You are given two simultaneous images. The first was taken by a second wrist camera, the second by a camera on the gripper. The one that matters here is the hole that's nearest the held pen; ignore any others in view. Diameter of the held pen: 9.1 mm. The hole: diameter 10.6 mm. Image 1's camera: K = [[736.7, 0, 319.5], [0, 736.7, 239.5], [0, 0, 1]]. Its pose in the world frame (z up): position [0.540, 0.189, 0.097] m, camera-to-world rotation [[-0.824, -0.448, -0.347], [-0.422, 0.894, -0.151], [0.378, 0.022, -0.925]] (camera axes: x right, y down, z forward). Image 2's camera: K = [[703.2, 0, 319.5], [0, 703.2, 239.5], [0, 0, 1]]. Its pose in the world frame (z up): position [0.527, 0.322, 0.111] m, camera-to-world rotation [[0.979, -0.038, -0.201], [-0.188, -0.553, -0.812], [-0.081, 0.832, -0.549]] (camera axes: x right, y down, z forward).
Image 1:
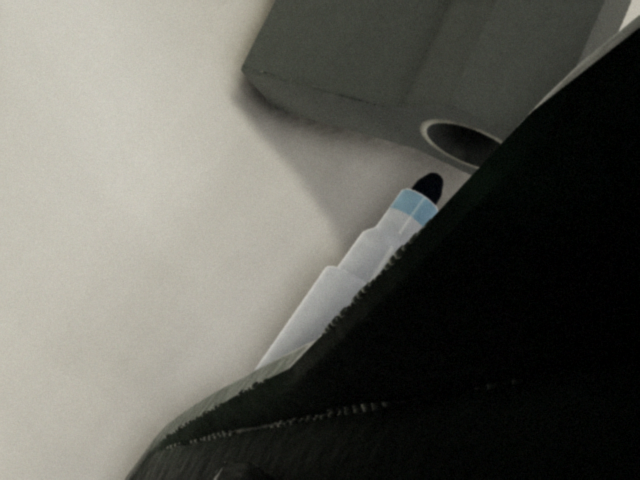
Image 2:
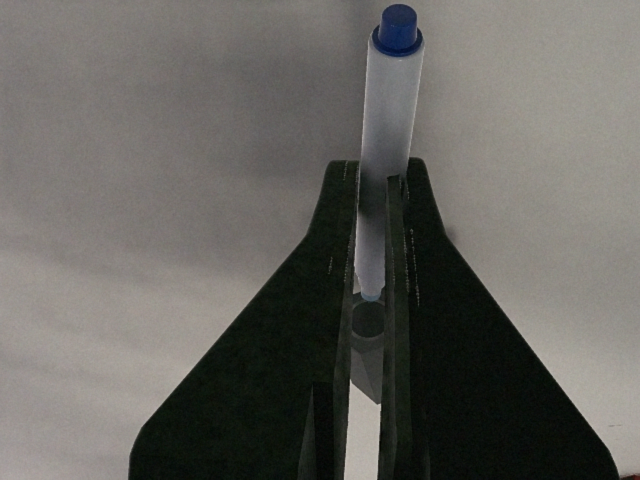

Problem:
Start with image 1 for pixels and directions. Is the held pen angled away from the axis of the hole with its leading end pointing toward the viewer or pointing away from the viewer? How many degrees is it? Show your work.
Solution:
If it were straight, the held pen would be seen about 73° from end-on
It's seen about 69° from end-on
Its rear end leans 73 - 69 = 4° toward the viewer, so its leading end points away from the viewer
Final answer: 4 degrees away
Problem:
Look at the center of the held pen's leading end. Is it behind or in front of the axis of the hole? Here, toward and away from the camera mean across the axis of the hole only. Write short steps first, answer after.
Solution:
Image 1: leading end at (437, 175), hole at (470, 147)
Image 2: leading end at (369, 300), hole at (369, 319)
Let g be the gap along the axis, d the offset away from image 1's camera, and s the offset to the right in image 1
s ≈ -2.1 mm
In image 1 it looks 4.4 mm out along the axis: 0.94 g + 0.34 d = 4.4
In image 2 it looks 4.6 mm out along the axis: 0.48 g + 0.86 d - 0.17 s = 4.6
Solving: g = 3.6 mm, d = 2.9 mm
Final answer: Behind
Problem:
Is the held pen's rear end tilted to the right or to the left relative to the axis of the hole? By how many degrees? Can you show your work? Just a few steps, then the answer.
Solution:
Leading end at (437, 175)
10 mm back along its center line: (390, 245)
If it were straight, that would be at (402, 253)
The difference has a component of 14.2 px to the left
At about 8.88 px/mm, that's 14.2 / 8.88 = 1.6 mm
Its rear end leans asin(1.6 / 10) = 9° that way, so its leading end points to the right
Final answer: 9 degrees left
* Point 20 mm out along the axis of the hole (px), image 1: (398, 309)
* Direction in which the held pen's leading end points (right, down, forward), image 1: [0.56, -0.80, 0.21]
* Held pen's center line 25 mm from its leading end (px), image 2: (375, 247)
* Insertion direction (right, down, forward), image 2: [0.19, 0.55, 0.81]
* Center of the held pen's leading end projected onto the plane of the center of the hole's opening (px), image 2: (371, 306)
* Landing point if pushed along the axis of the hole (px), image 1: (450, 148)
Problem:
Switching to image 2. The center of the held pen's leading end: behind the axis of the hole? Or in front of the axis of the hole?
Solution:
Behind
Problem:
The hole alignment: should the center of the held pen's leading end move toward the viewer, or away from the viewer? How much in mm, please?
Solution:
3.3 mm toward
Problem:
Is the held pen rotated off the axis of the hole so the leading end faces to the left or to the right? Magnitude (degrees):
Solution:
10 degrees left
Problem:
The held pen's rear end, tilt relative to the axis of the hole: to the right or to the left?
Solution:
Right
